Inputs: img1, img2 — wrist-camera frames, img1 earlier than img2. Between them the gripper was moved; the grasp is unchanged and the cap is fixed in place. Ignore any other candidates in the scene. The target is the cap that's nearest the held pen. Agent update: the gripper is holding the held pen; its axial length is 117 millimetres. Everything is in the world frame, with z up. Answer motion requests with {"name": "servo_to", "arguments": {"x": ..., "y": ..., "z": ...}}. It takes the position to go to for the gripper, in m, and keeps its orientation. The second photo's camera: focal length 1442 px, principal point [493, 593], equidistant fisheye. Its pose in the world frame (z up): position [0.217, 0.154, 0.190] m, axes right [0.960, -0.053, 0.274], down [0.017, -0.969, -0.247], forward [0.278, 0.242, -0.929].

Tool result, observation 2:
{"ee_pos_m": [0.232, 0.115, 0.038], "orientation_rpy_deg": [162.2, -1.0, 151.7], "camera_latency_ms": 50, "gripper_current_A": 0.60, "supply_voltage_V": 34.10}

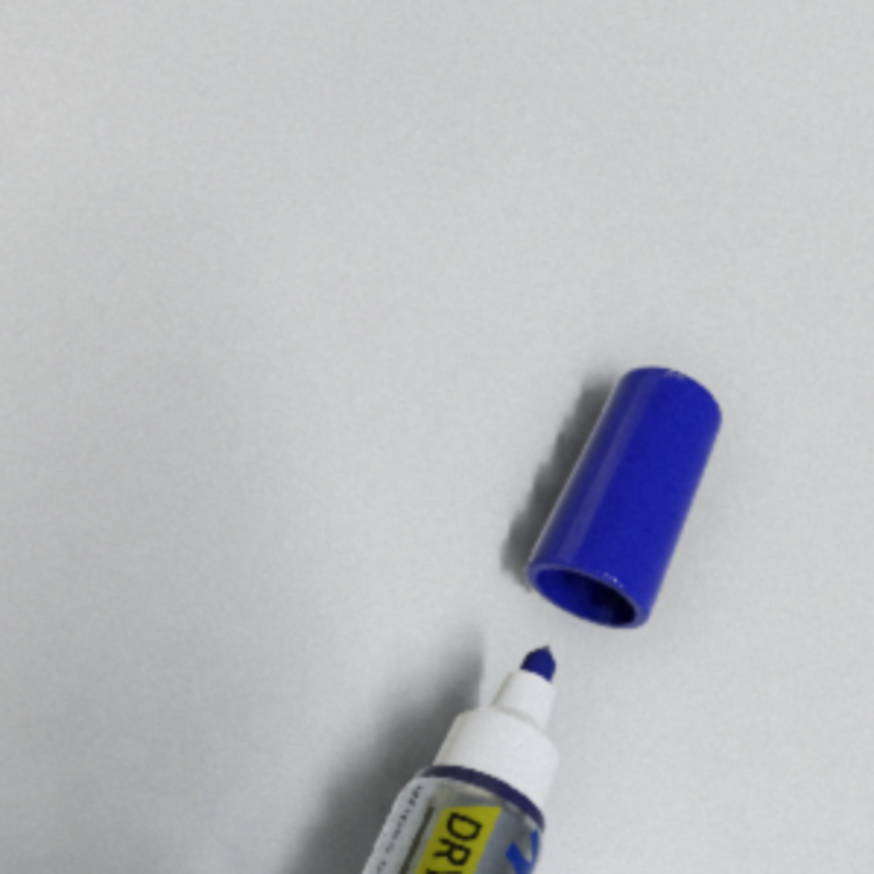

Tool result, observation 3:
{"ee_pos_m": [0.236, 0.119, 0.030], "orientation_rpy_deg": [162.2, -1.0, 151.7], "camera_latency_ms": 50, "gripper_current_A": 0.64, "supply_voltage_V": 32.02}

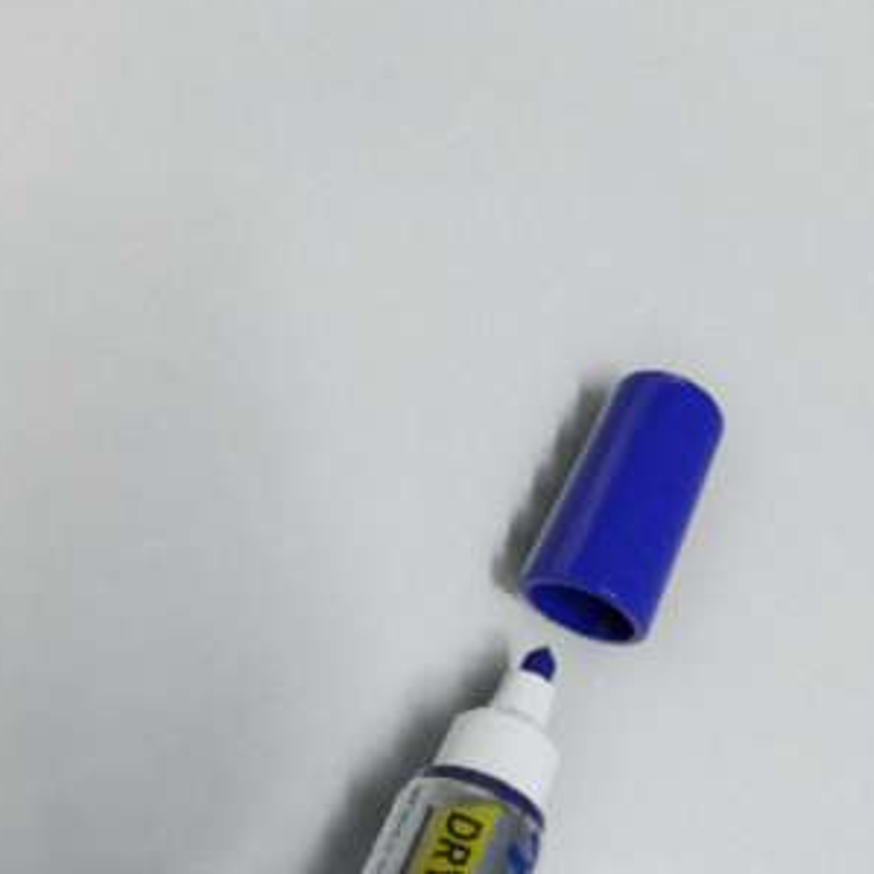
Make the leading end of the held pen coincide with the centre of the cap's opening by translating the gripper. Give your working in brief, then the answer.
Now at [0.236, 0.119, 0.030]
Move by [0.006, 0.005, -0.001]
x: 0.236 + 0.006 = 0.242
y: 0.119 + 0.005 = 0.124
z: 0.030 - 0.001 = 0.029
Answer: {"name": "servo_to", "arguments": {"x": 0.242, "y": 0.124, "z": 0.029}}
